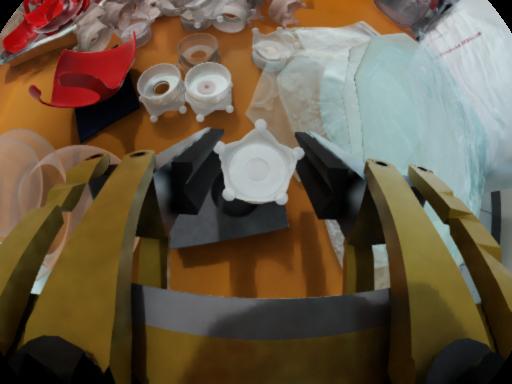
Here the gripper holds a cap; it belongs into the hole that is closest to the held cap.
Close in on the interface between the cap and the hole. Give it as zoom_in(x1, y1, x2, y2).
zoom_in(170, 100, 310, 240)
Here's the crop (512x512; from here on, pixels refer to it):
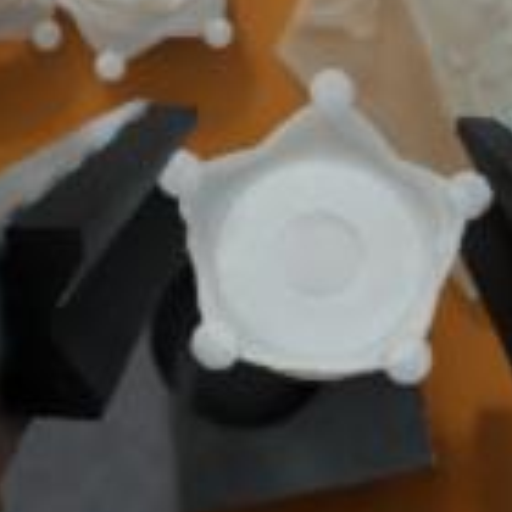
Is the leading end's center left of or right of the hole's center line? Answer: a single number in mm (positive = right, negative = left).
12.2
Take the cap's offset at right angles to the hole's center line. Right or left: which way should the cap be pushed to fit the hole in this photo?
It should be pushed to the left.
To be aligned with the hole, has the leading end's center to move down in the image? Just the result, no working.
yes
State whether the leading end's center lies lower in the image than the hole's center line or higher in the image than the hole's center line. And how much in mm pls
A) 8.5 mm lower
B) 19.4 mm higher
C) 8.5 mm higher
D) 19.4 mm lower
C
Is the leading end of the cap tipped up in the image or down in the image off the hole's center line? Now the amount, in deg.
5° down
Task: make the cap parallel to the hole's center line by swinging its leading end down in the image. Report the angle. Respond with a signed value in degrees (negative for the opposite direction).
-5
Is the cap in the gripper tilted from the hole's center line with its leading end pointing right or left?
right
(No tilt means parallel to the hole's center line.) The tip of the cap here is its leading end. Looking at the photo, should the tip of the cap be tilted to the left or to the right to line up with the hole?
To the left.
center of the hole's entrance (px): (248, 329)
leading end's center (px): (318, 279)
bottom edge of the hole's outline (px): (248, 429)
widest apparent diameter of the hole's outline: 198 px
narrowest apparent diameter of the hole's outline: 194 px
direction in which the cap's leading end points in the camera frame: [-0.01, 0.21, 0.98]
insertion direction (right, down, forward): [-0.17, 0.12, 0.98]
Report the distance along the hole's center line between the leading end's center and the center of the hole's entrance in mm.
Can't tell exactly when looking along the axis: probably 1 to 17 mm. A side view would help.
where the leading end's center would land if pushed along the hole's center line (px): (309, 289)
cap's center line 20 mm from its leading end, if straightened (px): (340, 255)
